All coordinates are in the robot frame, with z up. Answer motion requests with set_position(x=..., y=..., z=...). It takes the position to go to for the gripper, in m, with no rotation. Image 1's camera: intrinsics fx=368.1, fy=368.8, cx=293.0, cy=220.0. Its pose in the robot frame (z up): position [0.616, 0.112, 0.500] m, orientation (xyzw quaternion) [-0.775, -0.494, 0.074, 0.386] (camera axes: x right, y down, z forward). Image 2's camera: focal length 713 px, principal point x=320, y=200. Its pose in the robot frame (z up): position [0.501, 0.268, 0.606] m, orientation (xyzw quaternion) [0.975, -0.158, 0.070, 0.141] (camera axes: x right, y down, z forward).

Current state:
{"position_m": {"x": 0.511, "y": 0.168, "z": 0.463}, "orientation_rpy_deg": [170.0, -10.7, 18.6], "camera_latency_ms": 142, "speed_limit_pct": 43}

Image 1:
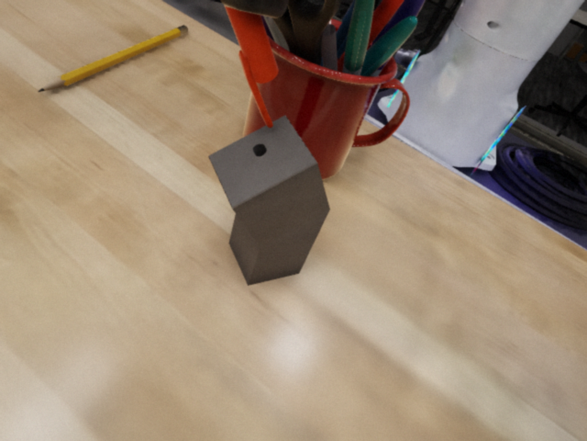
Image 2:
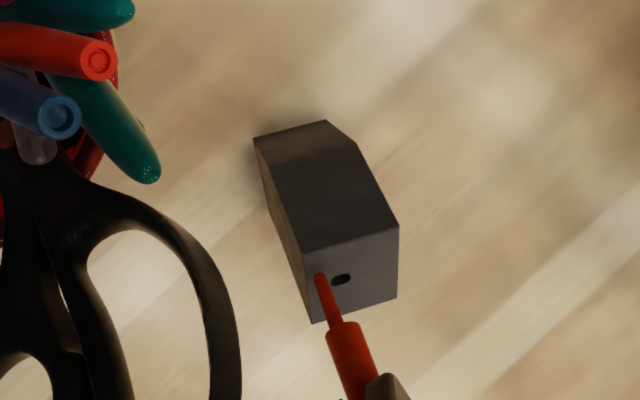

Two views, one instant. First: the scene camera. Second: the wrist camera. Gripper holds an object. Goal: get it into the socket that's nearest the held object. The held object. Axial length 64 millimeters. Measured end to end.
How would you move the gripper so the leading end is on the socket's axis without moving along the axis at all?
set_position(x=0.517, y=0.161, z=0.458)
